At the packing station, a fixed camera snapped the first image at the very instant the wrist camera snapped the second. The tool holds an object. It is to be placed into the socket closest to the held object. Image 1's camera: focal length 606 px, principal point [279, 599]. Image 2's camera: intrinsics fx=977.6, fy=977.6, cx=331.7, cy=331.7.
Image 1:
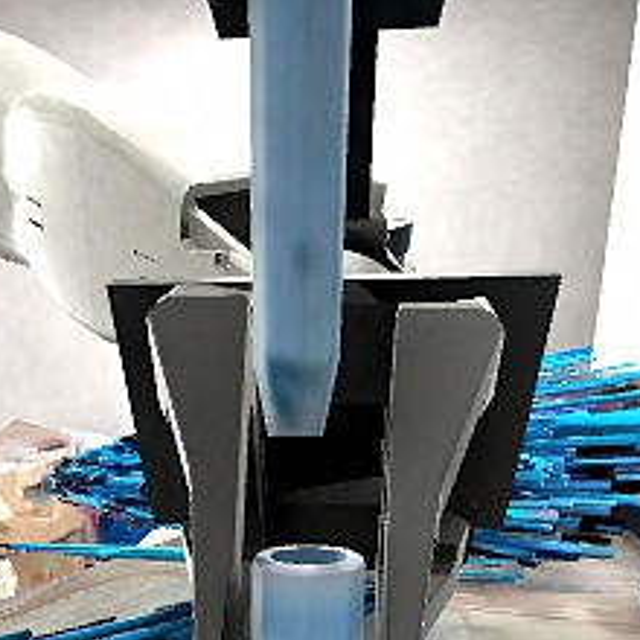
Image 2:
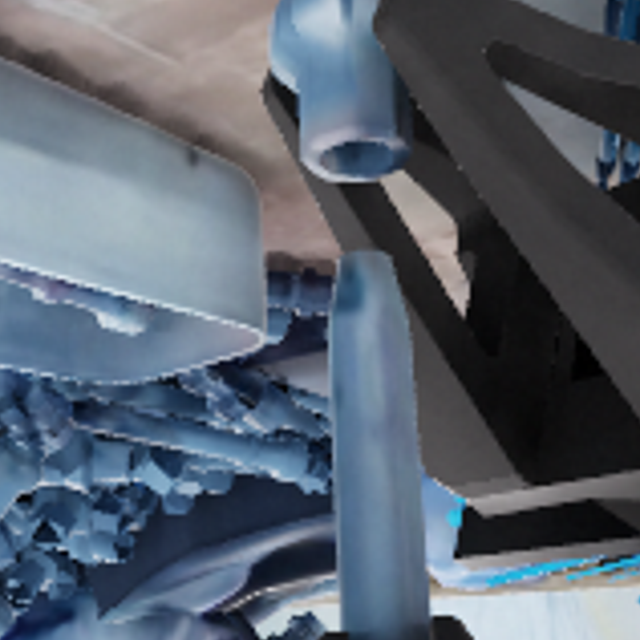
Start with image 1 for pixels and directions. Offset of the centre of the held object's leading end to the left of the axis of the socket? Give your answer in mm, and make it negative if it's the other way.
2
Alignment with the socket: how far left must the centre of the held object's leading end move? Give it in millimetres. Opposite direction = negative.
-2
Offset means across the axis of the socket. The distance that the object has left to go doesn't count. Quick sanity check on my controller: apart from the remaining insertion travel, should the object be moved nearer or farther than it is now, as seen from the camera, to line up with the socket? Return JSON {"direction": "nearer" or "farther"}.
{"direction": "farther"}
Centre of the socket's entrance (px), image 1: [308, 556]
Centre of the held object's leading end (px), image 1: [295, 435]
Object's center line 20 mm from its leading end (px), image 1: [297, 255]
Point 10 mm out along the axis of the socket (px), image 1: [309, 480]
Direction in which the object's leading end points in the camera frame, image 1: [-0.01, 0.96, 0.27]
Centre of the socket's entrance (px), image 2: [357, 158]
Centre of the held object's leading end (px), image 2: [363, 259]
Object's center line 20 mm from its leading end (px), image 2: [373, 411]
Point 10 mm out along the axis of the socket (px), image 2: [361, 226]
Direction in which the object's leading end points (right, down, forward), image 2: [-0.05, -0.96, 0.29]
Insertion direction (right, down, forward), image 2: [-0.05, -0.95, 0.30]
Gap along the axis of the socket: 16 mm
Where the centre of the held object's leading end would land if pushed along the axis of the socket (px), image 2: [356, 150]
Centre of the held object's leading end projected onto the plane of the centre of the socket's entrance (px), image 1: [294, 558]
